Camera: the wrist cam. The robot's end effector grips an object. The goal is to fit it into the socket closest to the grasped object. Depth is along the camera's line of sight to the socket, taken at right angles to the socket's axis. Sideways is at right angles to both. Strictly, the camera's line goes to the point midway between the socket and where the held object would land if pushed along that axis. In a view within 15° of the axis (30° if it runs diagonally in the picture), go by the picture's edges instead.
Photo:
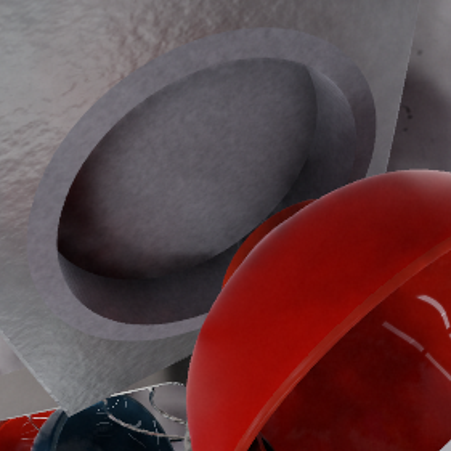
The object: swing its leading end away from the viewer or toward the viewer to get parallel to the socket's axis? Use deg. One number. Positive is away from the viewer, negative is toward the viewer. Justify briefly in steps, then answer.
If it were straight, the object would be seen about 61° from end-on
It's seen about 53° from end-on
Its rear end leans 61 - 53 = 8° toward the viewer, so its leading end points away from the viewer
So: -8
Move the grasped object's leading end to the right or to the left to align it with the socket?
Left
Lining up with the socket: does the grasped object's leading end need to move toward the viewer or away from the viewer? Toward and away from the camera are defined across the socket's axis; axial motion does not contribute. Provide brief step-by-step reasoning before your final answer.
Leading end at (292, 268), socket at (220, 210)
Gap along the axis ≈ 7.7 mm
Pushed straight in, it lands at (279, 251)
Its miss has a component of 66.8 px away from the viewer
Scale that way ≈ 2.01 px/mm
Offset = 66.8 / 2.01 = 33.2 mm
So: Toward
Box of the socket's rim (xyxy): [56, 57, 355, 324]
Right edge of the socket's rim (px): (352, 112)
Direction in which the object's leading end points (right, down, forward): [-0.54, -0.60, 0.59]
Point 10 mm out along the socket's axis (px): (239, 236)
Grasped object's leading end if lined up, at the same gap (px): (235, 230)
